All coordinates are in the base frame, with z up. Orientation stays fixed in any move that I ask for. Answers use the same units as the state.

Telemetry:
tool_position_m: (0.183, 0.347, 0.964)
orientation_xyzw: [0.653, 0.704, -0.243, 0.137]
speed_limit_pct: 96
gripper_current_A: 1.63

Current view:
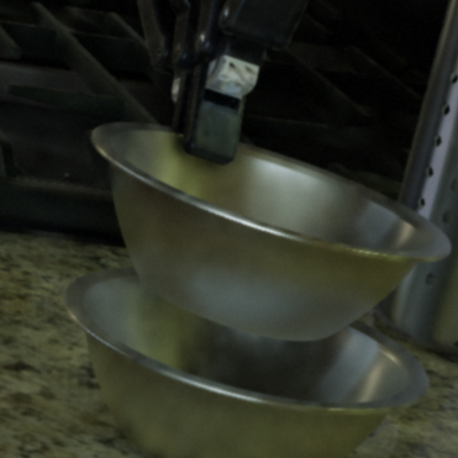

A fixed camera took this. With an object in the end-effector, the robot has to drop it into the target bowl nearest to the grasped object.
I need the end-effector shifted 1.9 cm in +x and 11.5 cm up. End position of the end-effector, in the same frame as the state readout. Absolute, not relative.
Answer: (0.202, 0.347, 1.079)
